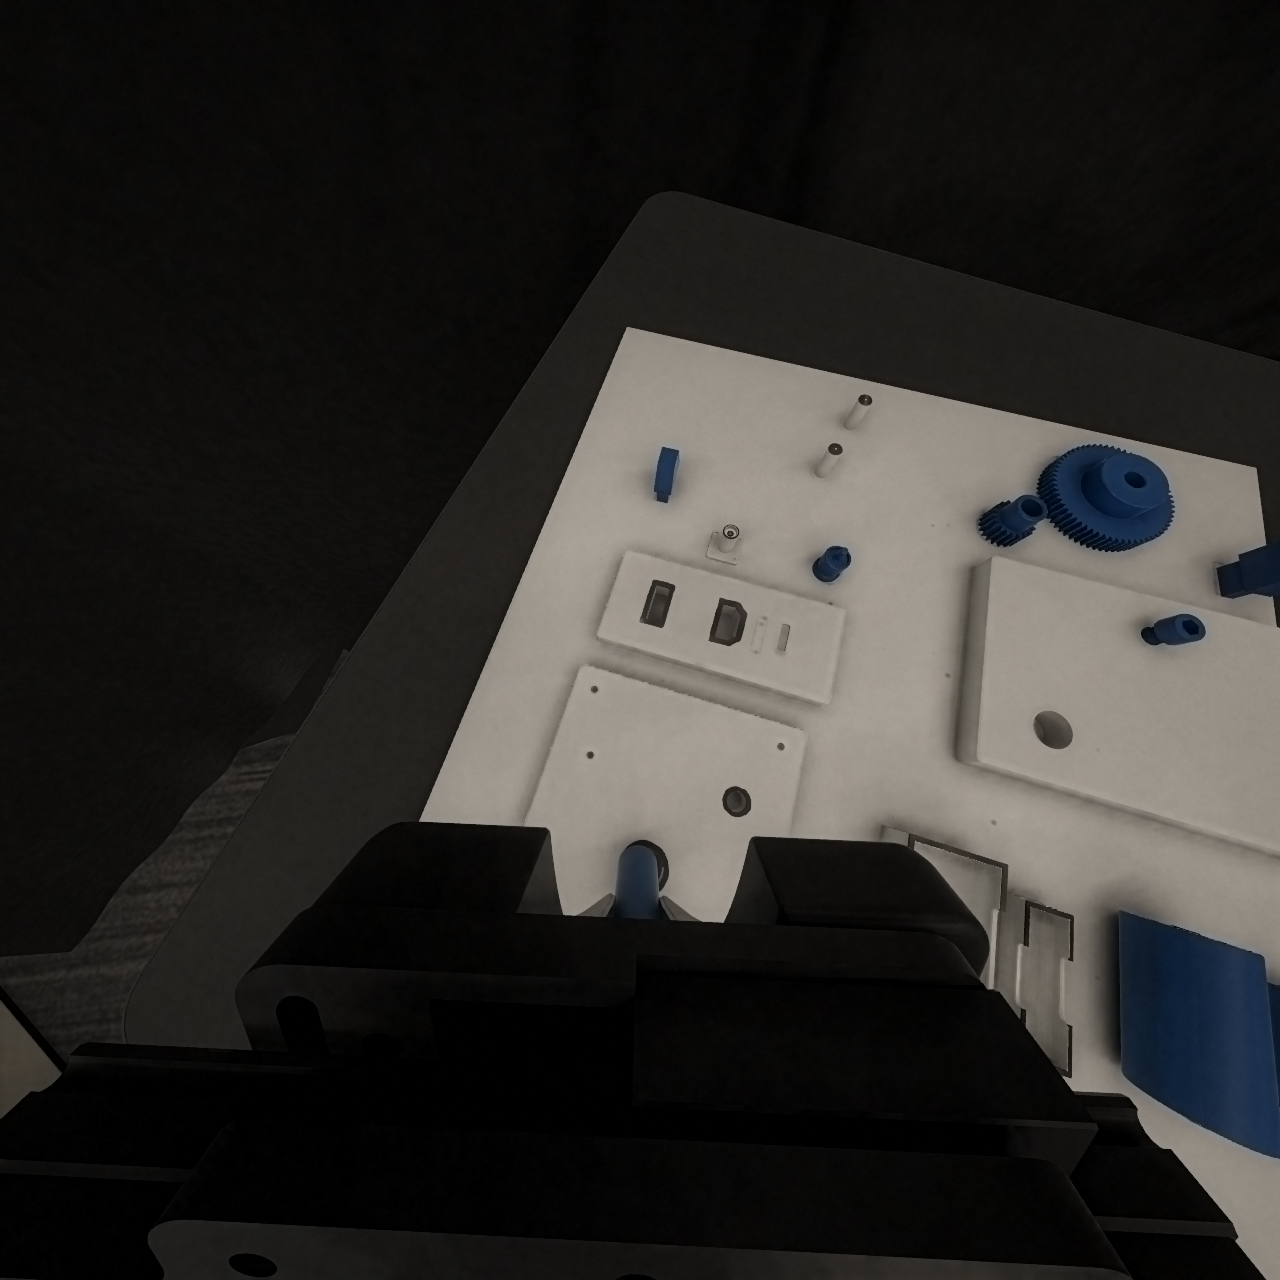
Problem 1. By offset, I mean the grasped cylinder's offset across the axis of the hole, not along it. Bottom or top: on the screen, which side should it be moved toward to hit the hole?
bottom
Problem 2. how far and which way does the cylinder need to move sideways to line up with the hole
2.4 mm right
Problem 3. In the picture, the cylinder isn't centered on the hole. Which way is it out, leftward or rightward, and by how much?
Leftward, 2.4 mm
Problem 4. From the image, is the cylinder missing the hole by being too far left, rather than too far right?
Yes
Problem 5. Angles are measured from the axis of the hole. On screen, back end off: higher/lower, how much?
Lower, 15°
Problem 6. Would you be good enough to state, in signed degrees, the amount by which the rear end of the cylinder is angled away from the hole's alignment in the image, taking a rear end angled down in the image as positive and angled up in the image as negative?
+15°
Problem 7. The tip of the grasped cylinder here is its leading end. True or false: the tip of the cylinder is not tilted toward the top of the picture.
False
